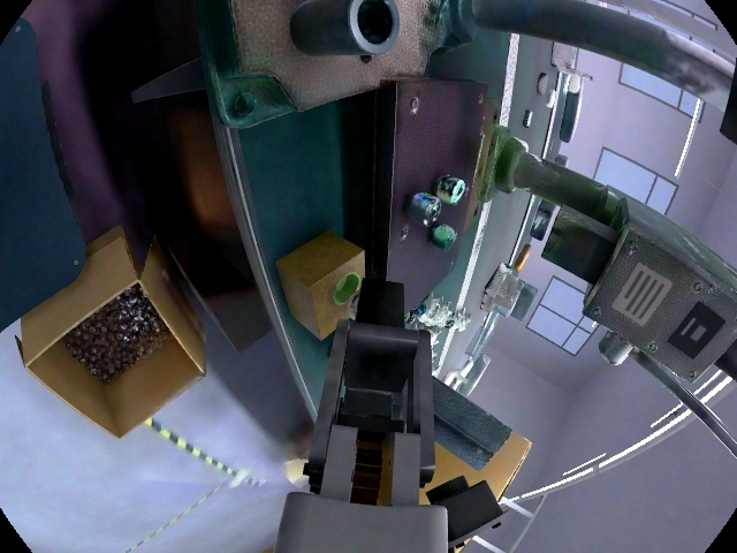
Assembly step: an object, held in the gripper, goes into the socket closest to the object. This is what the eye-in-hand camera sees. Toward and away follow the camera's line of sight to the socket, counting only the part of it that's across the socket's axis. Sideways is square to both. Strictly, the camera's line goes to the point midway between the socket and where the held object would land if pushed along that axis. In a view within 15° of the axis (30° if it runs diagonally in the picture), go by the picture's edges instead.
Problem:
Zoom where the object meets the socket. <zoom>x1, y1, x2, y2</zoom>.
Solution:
<zoom>260, 220, 380, 340</zoom>
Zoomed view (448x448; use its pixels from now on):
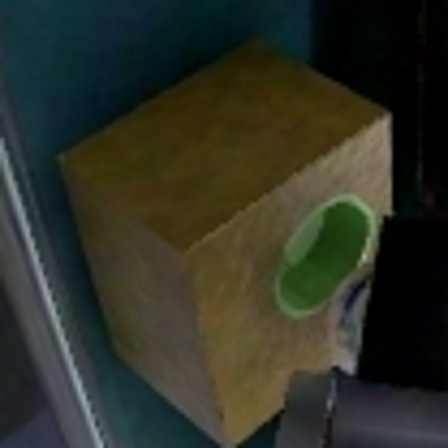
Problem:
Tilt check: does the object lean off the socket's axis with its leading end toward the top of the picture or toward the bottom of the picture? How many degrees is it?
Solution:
Down, 1.8°
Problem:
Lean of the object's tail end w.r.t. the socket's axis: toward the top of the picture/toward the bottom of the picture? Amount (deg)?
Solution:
Up, 1.8°
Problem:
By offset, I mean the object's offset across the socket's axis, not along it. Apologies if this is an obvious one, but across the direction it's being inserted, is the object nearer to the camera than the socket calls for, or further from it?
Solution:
nearer
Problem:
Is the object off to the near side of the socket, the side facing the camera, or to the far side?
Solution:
near
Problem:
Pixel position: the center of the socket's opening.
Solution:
[325, 256]
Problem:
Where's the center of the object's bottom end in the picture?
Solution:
[347, 298]
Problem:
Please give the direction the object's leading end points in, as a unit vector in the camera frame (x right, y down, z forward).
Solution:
[-0.78, -0.45, 0.44]
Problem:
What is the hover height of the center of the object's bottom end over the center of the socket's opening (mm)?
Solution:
10.2 mm
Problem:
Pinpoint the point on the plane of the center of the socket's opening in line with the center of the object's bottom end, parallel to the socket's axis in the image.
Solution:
[302, 267]
